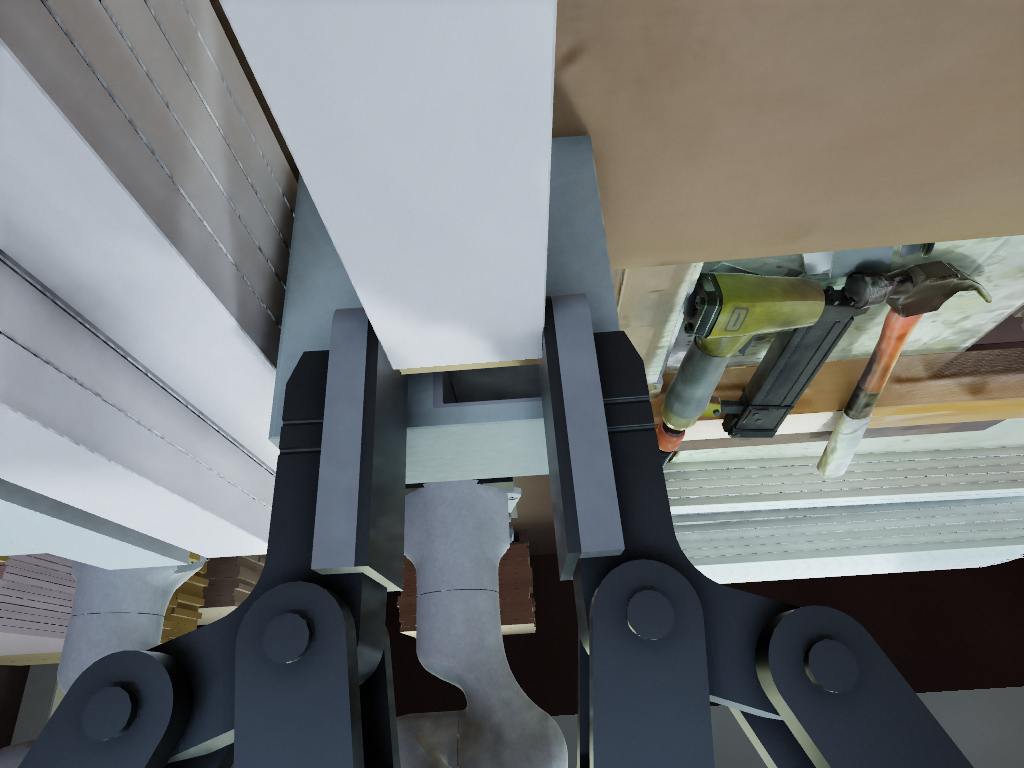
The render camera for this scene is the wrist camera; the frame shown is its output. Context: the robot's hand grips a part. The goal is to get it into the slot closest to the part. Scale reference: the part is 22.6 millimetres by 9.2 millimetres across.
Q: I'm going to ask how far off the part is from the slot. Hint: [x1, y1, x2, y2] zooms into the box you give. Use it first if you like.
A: [150, 0, 660, 510]
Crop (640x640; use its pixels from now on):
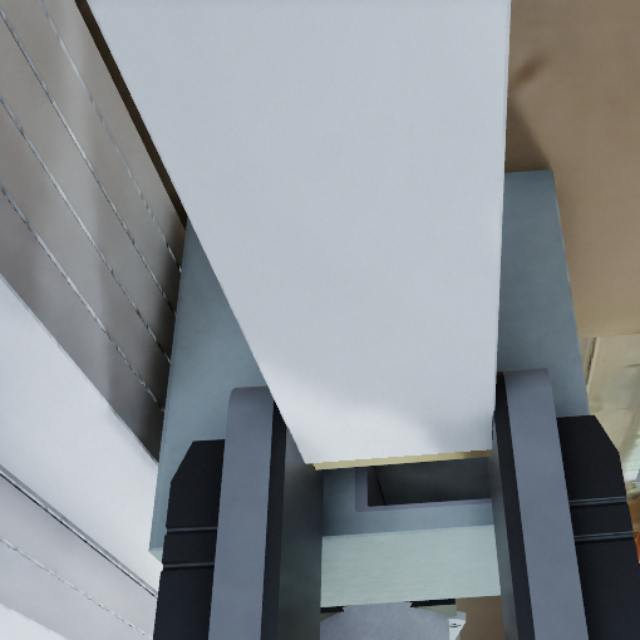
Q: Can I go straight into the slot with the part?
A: No. Move the part 6.1 mm right. Then push it straight in.
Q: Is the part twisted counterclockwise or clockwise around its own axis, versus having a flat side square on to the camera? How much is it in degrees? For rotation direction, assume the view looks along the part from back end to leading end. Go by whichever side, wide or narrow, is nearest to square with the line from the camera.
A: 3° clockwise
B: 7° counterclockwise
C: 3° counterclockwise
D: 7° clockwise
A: D
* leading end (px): [401, 447]
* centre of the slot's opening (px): [450, 468]
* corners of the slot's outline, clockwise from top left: [366, 442], [531, 431], [538, 495], [367, 506]
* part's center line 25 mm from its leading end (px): [379, 336]
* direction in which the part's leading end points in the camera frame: [0.03, 0.40, 0.91]
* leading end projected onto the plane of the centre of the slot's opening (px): [407, 476]
